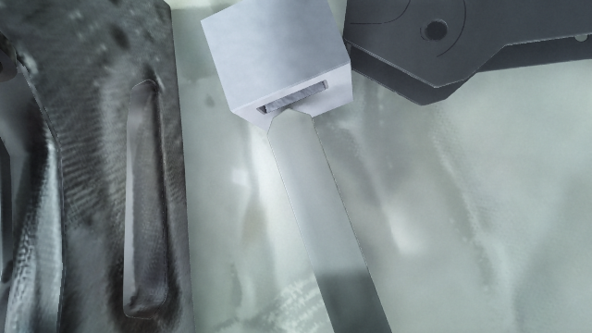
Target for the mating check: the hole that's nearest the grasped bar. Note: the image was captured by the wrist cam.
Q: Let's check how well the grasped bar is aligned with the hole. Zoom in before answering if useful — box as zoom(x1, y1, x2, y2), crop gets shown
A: zoom(180, 80, 410, 310)
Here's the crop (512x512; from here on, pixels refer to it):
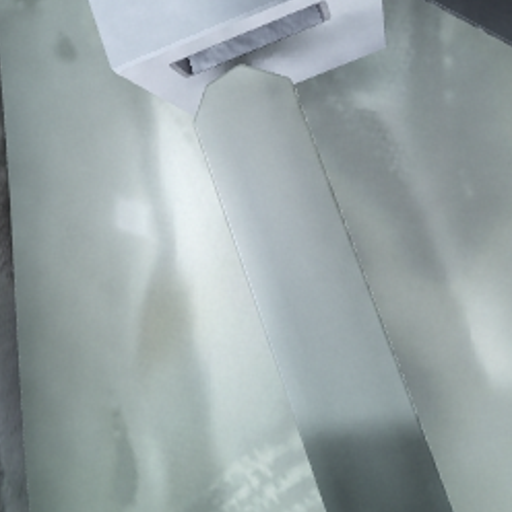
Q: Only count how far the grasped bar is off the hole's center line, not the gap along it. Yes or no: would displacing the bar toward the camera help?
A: Yes
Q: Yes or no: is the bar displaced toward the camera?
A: No
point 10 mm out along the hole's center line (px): (276, 109)
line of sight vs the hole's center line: 72 degrees
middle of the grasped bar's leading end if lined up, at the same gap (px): (255, 52)
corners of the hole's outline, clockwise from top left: (173, 63), (319, 2), (326, 20), (190, 75)
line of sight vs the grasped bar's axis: 72 degrees
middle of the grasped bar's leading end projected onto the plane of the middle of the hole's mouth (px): (225, 59)
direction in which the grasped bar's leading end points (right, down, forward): [-0.32, -0.93, 0.15]
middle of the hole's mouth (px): (251, 41)
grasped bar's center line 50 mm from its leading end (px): (352, 420)
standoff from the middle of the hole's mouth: 2 mm
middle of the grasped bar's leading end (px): (228, 70)
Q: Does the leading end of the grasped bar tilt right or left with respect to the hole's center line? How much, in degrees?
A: 0 degrees
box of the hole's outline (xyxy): [173, 2, 326, 75]
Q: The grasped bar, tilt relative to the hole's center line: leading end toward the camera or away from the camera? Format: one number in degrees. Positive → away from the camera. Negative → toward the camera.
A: +2
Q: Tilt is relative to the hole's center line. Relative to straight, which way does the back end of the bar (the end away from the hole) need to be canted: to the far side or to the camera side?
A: Far side
